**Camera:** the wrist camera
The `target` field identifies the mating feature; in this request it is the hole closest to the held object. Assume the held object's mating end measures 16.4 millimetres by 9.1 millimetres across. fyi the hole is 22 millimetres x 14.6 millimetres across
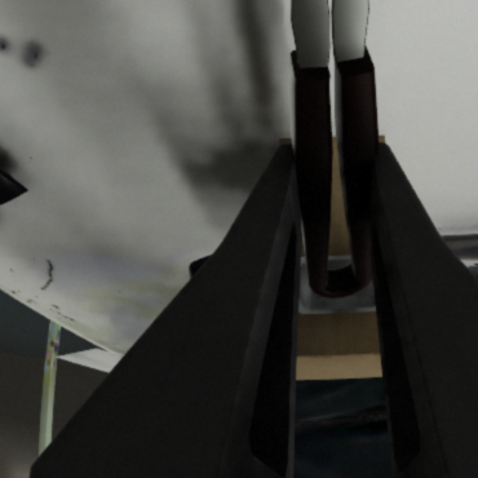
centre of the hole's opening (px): (339, 283)
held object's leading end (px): (340, 287)
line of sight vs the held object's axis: 29.5 degrees
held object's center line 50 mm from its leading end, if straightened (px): (334, 198)
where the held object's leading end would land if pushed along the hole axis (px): (340, 291)

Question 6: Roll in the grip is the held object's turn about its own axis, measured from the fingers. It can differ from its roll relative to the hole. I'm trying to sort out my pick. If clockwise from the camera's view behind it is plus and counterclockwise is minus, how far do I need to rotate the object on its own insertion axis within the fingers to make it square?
9.9°

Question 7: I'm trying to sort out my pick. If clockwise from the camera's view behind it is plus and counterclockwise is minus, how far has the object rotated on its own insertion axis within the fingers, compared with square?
-9.9°

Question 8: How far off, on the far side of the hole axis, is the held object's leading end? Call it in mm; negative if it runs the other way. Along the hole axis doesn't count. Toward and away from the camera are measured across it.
-2.4

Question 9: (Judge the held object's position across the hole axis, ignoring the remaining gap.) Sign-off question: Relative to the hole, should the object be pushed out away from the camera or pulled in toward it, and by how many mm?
Out away from the camera, 2.4 mm

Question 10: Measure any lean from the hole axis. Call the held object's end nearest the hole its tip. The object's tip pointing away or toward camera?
toward

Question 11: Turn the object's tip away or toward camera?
away

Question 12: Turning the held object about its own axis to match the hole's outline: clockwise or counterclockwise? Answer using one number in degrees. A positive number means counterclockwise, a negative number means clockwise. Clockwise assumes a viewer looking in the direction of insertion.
-8.8

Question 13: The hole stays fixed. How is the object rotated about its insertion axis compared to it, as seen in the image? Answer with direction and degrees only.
counterclockwise 8.8 degrees
